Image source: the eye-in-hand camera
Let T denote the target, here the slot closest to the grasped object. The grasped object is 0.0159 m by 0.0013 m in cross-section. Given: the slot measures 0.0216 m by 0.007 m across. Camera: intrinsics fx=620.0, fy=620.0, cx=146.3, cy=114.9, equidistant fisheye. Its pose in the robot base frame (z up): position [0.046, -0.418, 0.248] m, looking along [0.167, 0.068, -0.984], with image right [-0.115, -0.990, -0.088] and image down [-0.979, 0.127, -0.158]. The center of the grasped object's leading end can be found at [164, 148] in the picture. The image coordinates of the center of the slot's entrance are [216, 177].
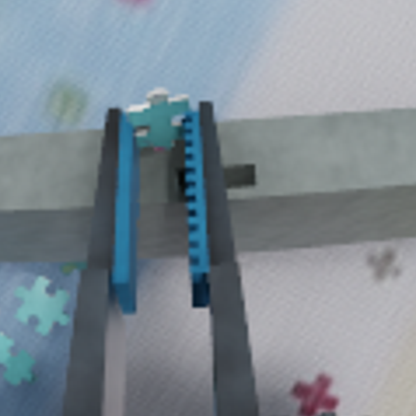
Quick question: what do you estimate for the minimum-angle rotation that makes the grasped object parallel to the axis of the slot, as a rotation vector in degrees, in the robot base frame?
[-1, 4, 0]
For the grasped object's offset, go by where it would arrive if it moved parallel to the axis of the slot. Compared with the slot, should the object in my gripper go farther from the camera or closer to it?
It should go closer to the camera.
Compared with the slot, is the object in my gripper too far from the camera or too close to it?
It's too far from the camera.
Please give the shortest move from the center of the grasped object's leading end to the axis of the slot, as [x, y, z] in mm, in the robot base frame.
[-8.2, -13.3, 3.5]
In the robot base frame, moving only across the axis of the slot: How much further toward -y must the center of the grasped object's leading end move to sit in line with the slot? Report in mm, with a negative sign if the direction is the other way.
13.3
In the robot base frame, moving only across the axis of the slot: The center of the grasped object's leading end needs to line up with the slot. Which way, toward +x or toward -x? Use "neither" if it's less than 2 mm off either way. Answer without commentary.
-x
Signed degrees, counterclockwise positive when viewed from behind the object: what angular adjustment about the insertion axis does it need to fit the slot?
-12
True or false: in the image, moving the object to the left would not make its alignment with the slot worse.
False
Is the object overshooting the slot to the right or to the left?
left
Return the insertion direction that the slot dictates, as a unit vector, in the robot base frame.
[-0.42, 0.02, -0.91]
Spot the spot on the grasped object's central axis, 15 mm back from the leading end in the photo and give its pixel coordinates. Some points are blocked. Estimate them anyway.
[160, 122]
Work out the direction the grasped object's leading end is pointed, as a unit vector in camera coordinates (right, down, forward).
[0.09, 0.50, 0.86]
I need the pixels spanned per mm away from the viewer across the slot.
3.3
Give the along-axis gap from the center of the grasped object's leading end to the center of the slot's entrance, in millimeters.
3.6
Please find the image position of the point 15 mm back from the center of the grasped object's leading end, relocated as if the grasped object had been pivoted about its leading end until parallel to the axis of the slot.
[158, 118]
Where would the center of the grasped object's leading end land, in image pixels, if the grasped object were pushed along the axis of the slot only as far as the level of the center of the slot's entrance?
[165, 155]
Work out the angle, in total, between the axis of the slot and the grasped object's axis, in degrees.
4
